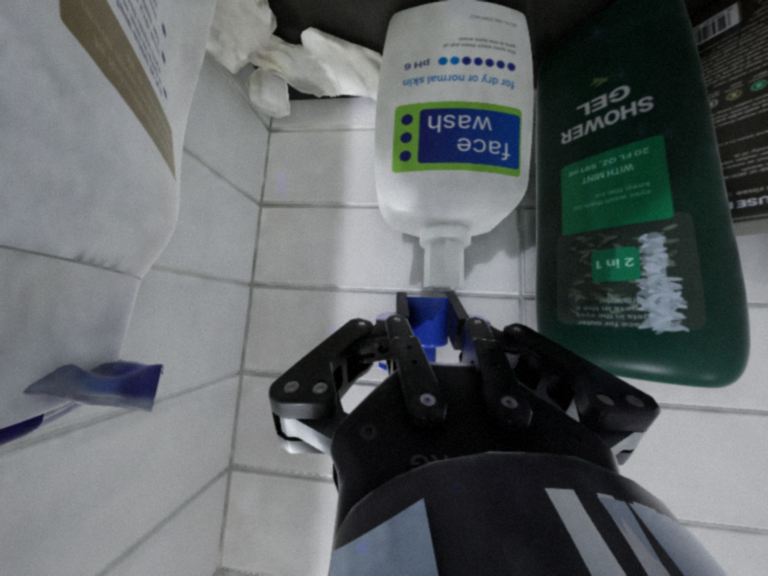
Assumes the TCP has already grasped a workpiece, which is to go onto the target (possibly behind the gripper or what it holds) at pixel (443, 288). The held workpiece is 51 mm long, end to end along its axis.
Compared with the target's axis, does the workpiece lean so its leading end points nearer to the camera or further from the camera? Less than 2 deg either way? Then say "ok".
nearer
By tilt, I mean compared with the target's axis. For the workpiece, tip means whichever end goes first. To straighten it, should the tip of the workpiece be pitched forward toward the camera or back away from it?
The tip should be pitched back away from the camera.
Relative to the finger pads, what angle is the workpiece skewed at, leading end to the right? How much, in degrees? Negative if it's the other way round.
0
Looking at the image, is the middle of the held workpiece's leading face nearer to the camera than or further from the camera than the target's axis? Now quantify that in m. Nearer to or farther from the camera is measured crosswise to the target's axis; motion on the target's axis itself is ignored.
Hard to tell from this view: somewhere between 0.005 m further and 0.025 m further. I'd look again from closer, or from another side.
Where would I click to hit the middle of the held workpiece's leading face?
(426, 297)
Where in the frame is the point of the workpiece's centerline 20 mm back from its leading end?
(425, 326)
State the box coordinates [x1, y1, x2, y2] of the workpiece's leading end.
[404, 296, 449, 297]
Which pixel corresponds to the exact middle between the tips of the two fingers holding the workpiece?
(424, 305)
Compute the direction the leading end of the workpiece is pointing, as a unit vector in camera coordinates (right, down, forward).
[0.03, -1.00, 0.04]
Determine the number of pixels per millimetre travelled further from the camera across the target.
0.2
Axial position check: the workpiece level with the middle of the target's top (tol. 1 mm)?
no
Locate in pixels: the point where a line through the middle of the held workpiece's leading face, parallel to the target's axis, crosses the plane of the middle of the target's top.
(426, 289)
